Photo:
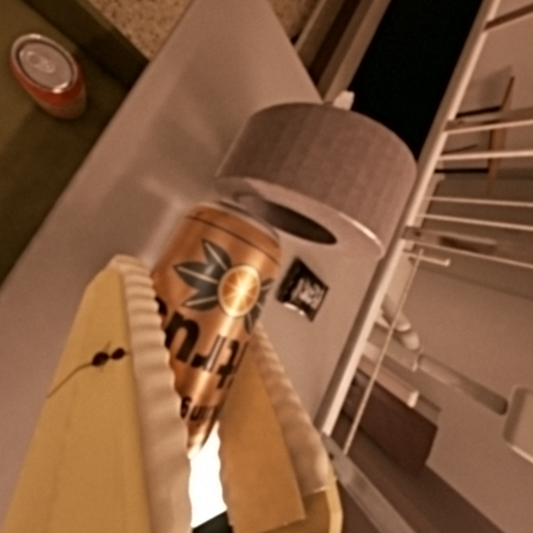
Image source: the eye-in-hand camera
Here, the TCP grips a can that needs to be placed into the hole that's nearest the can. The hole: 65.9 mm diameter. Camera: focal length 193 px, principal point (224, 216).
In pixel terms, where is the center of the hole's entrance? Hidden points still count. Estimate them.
(283, 221)

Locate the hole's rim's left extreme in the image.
(238, 200)

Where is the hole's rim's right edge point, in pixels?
(332, 245)

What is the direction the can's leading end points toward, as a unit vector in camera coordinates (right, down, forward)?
[0.46, -0.85, 0.27]

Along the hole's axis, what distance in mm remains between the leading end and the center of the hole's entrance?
14.1 mm

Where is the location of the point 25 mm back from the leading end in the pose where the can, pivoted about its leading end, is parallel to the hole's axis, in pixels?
(222, 257)

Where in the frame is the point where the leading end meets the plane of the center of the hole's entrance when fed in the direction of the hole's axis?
(250, 203)

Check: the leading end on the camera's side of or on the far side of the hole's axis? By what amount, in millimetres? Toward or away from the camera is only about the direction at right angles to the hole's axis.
Can't tell exactly from this view: somewhere between 17.0 mm to the camera's side and 5.0 mm to the camera's side. I'd look again from closer, or from another side.

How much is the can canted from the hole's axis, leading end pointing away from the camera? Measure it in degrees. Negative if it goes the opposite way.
+8

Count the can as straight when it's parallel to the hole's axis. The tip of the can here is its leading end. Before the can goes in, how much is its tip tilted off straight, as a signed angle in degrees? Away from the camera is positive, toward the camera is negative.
+8°

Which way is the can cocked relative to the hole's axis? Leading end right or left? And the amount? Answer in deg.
1 degree left

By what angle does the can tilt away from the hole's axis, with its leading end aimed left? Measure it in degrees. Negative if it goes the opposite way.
+1

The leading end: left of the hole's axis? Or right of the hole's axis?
Left

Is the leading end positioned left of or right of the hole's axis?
Left
